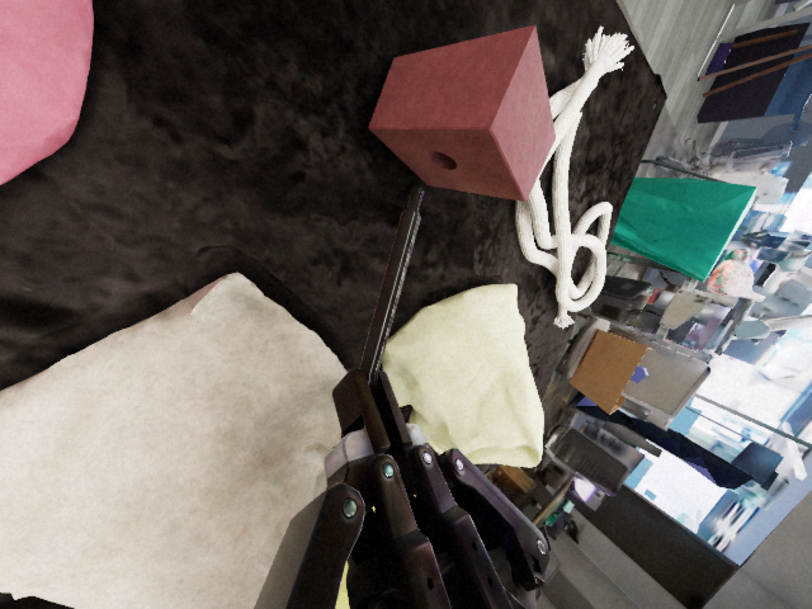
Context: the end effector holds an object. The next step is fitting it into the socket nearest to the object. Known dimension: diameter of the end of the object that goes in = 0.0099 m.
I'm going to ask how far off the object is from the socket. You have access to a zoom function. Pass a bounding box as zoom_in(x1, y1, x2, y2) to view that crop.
zoom_in(350, 100, 520, 270)
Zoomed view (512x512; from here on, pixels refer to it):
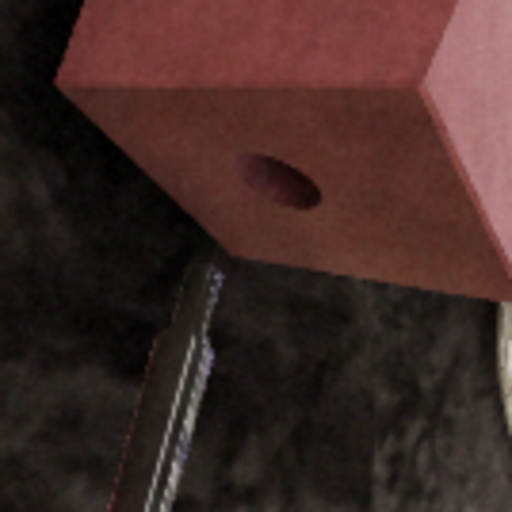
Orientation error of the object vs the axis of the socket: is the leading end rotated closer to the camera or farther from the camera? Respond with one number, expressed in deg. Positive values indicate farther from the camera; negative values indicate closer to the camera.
9
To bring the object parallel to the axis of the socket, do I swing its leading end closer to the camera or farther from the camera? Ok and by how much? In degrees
closer, 9 degrees
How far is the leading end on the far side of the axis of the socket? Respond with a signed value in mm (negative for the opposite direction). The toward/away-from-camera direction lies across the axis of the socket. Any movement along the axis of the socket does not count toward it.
-0.1
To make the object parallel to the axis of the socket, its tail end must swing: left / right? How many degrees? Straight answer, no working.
left, 7 degrees
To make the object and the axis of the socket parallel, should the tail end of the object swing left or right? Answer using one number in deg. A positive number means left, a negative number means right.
7
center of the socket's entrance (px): (276, 182)
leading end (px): (204, 271)
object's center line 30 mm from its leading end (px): (156, 447)
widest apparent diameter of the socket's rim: 97 px
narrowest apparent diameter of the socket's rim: 40 px
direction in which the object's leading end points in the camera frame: [0.26, -0.96, 0.01]
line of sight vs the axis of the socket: 69 degrees
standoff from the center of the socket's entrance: 17.2 mm
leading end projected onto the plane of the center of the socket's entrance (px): (247, 167)
